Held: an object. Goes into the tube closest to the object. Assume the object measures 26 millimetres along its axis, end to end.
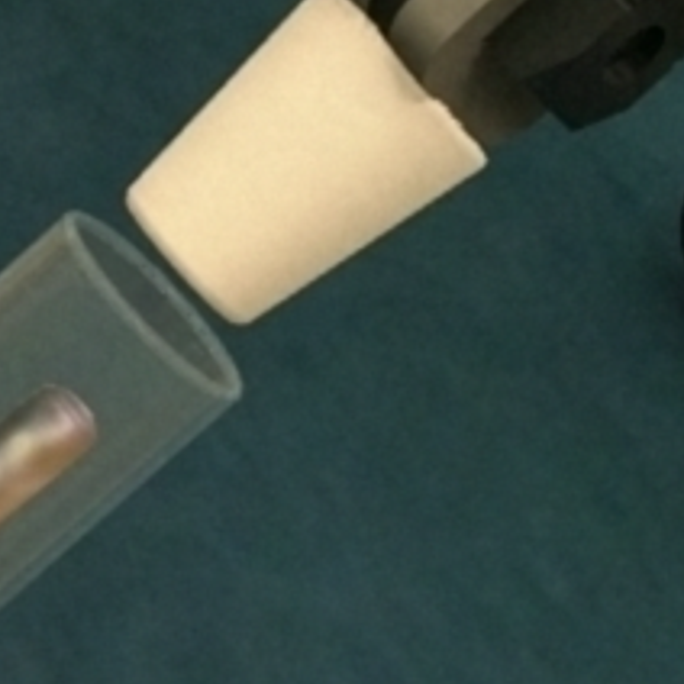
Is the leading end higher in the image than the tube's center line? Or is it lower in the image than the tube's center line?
Higher
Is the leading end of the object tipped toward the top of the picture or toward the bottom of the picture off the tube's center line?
Up
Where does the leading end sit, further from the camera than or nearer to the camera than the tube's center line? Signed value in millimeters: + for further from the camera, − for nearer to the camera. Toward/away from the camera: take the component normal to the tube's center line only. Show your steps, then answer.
Leading end at (182, 261), tube at (157, 303)
Gap along the axis ≈ 3.0 mm
Pushed straight in, it lands at (157, 284)
Its miss has a component of 12.7 px further from the camera
Scale that way ≈ 2.28 px/mm
Offset = 12.7 / 2.28 = 5.6 mm
Answer: 5.6
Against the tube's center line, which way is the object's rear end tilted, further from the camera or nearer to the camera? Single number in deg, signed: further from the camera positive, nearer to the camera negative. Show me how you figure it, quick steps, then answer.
If it were straight, the object would be seen about 80° from end-on
It's seen about 84° from end-on
Its rear end leans 84 - 80 = 4° further from the camera, so its leading end points nearer to the camera
Answer: 4
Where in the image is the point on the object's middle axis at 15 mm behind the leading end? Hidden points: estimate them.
(314, 150)
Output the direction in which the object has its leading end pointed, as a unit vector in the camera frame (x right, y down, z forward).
[-0.76, 0.65, 0.00]
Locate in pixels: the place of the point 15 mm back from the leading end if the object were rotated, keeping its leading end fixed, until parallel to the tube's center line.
(309, 147)
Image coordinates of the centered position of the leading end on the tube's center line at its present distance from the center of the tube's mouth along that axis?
(183, 280)
